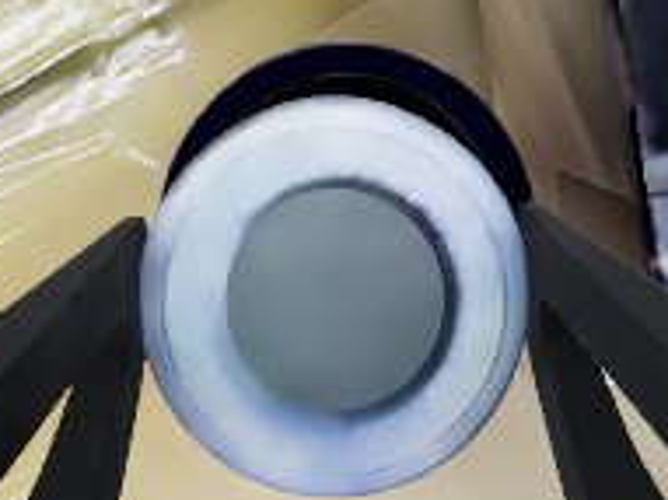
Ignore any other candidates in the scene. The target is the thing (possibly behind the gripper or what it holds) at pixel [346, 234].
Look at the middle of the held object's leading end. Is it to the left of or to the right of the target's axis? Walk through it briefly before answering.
Leading end at [333, 272], target at [346, 234]
Gap along the axis ≈ 17.0 mm
Pushed straight in, it lands at [334, 248]
Its miss has a component of 12.1 px to the left
Scale that way ≈ 5.16 px/mm
Offset = 12.1 / 5.16 = 2.3 mm
Answer: Left

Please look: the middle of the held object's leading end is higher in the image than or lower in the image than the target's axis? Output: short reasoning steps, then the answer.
Leading end at [333, 272], target at [346, 234]
Gap along the axis ≈ 17.0 mm
Pushed straight in, it lands at [334, 248]
Its miss has a component of 14.0 px toward the bottom of the picture
Scale that way ≈ 5.22 px/mm
Offset = 14.0 / 5.22 = 2.7 mm
Answer: Lower
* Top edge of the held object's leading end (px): [334, 95]
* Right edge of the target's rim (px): [507, 234]
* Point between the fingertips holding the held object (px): [333, 240]
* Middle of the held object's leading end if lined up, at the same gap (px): [347, 256]
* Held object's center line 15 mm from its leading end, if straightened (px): [333, 300]
